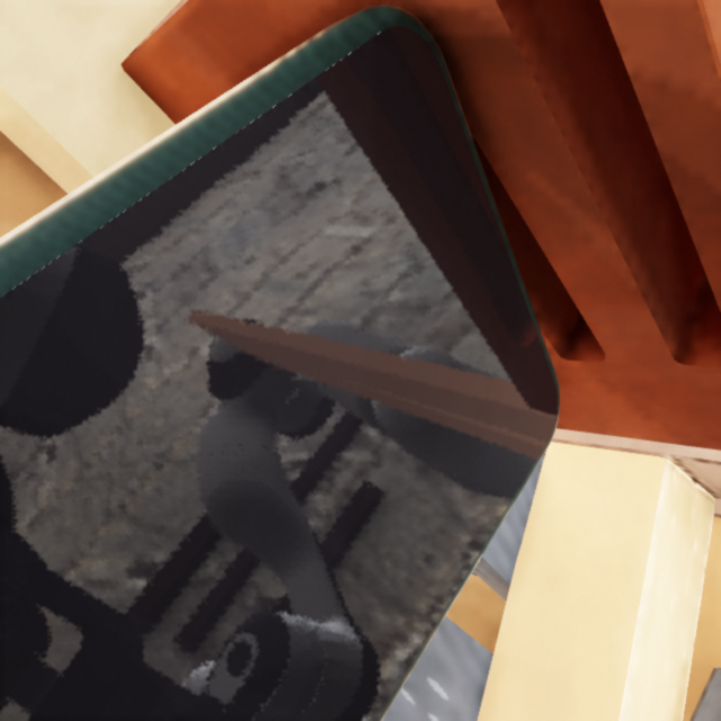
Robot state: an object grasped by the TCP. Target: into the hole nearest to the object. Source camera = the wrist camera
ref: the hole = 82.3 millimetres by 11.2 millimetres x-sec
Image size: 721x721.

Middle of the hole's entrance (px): (501,231)
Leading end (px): (490,242)
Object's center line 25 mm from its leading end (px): (408,337)
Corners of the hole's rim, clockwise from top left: (344,43), (398,13), (610,362), (562,360)
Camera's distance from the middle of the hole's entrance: 11.1 cm
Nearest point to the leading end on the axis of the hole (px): (487,261)
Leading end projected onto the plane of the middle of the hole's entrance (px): (505,211)

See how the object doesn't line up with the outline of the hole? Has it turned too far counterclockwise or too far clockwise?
clockwise

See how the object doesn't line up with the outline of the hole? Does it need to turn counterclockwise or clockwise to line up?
counterclockwise

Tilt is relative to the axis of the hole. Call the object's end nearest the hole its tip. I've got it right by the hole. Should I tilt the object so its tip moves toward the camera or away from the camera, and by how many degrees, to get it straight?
Tip toward the camera, 8°

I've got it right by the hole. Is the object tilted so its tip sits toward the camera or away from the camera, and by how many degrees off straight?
Tip away from the camera, 8°

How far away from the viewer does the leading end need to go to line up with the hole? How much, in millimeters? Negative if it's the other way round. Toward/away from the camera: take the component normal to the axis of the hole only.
5

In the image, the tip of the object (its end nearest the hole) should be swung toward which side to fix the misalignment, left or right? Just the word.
left

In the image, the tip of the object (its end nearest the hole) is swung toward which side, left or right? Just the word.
right
